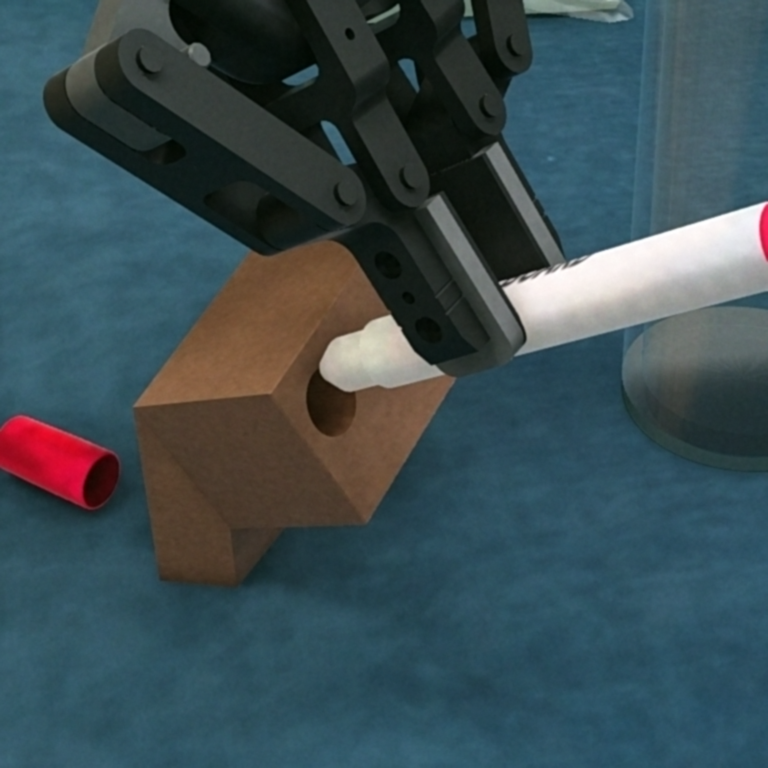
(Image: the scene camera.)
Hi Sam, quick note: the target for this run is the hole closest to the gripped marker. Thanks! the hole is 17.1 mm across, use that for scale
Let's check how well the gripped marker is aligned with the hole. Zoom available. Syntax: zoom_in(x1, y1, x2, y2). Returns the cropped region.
zoom_in(230, 220, 480, 470)
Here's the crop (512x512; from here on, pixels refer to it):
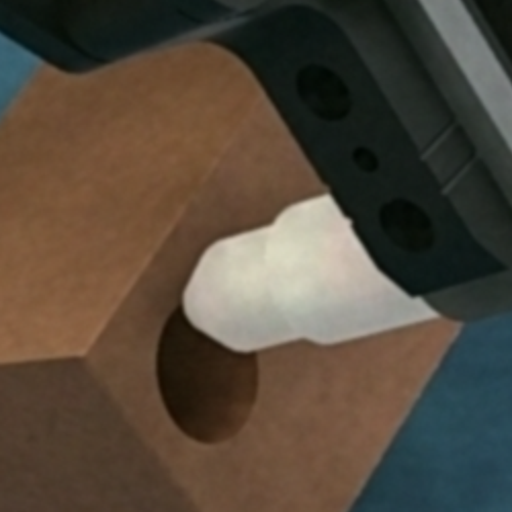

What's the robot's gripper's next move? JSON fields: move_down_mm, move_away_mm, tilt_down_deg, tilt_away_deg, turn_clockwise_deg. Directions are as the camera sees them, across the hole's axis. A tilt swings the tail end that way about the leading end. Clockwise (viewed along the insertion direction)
{"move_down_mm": 7.5, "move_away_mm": 1.0, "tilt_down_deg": 7, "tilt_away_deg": 3, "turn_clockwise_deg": 0}
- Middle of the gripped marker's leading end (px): [203, 305]
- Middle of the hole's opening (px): [208, 369]
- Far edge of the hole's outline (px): [258, 364]
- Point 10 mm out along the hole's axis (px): [271, 364]
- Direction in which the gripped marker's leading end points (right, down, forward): [-0.69, 0.18, 0.70]
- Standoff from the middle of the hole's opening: 1.2 mm
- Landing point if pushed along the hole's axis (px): [195, 305]
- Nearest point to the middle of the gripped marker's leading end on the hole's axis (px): [215, 369]
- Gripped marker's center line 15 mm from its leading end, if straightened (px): [299, 294]
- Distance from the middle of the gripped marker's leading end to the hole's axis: 7.6 mm
